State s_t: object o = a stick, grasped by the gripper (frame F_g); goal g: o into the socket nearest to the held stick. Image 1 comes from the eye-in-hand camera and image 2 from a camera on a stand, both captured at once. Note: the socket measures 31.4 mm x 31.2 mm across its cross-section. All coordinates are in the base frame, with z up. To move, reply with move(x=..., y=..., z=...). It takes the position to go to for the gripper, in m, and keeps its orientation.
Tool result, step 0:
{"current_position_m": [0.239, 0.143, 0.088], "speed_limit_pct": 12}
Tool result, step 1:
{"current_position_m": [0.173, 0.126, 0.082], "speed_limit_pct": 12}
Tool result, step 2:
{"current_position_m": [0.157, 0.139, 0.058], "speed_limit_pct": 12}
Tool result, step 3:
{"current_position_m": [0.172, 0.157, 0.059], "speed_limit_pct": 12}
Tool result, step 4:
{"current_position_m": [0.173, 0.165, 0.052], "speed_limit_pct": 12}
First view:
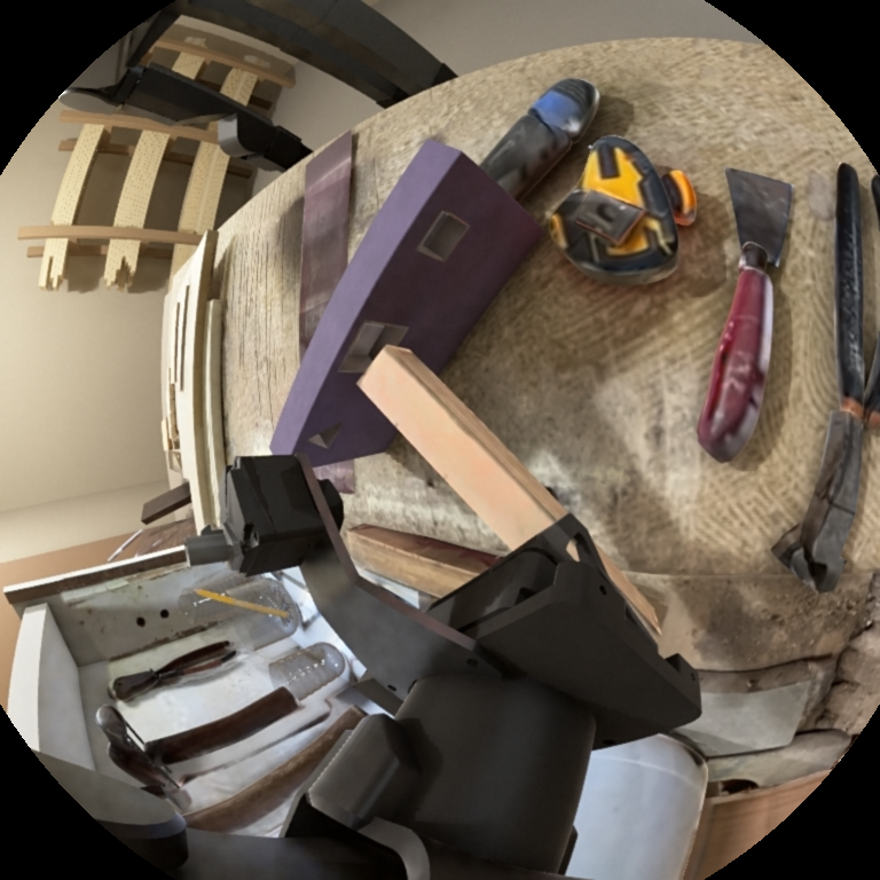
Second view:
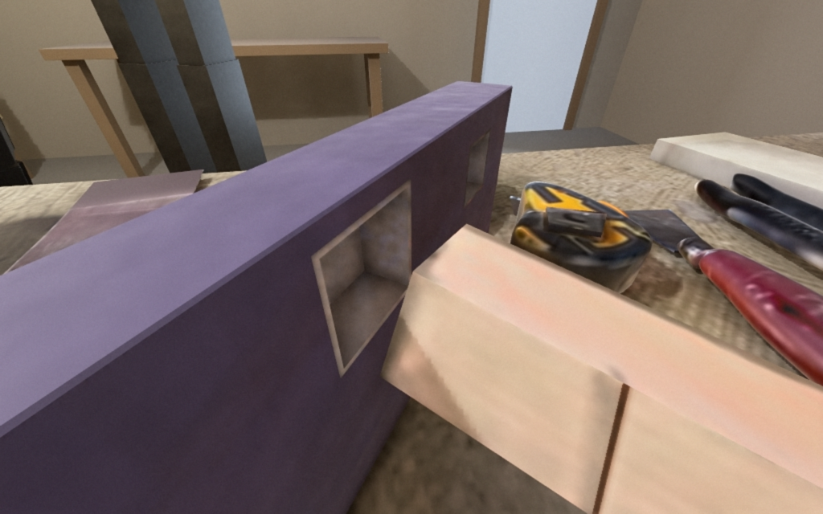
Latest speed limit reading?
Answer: 12%
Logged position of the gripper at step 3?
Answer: [0.172, 0.157, 0.059]
